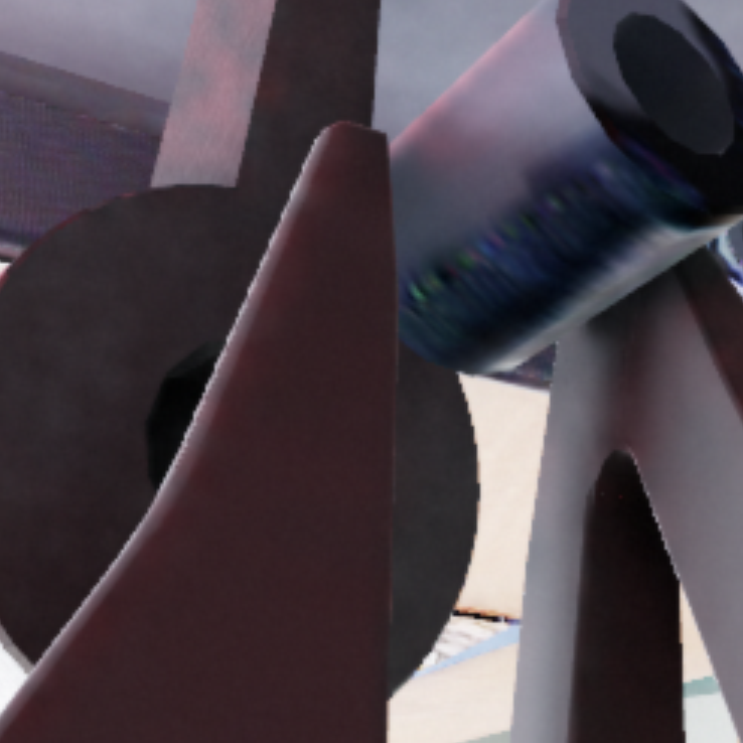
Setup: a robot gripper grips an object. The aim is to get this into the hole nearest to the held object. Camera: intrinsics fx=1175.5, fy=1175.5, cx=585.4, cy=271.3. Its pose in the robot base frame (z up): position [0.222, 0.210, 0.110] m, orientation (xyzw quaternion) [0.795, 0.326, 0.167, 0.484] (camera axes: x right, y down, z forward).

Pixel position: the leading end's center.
[444, 265]

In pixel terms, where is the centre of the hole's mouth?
[257, 450]

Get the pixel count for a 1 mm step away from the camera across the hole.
10.8

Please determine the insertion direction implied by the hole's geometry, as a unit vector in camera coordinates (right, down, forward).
[-0.68, 0.32, 0.66]

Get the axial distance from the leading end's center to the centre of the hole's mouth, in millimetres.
31.1 mm

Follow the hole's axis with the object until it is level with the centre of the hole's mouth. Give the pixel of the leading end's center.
[219, 387]

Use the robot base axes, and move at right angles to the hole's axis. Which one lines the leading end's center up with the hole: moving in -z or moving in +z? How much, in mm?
+z, 4.3 mm

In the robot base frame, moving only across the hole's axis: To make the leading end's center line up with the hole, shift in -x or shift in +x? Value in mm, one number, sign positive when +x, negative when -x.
4.4

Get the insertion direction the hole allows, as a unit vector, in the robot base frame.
[0.00, -1.00, 0.00]

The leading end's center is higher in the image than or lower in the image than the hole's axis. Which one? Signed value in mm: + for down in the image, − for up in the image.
-6.1

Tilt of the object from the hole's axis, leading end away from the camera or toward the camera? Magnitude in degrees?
Toward, 3°

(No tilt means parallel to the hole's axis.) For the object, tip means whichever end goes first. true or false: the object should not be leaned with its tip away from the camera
false

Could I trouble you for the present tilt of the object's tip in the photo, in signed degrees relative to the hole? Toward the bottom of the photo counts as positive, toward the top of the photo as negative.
+8°

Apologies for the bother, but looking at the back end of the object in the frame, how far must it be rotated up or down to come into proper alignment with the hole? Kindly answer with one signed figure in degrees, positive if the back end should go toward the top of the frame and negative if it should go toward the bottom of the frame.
-8°

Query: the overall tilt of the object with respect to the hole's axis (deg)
9°
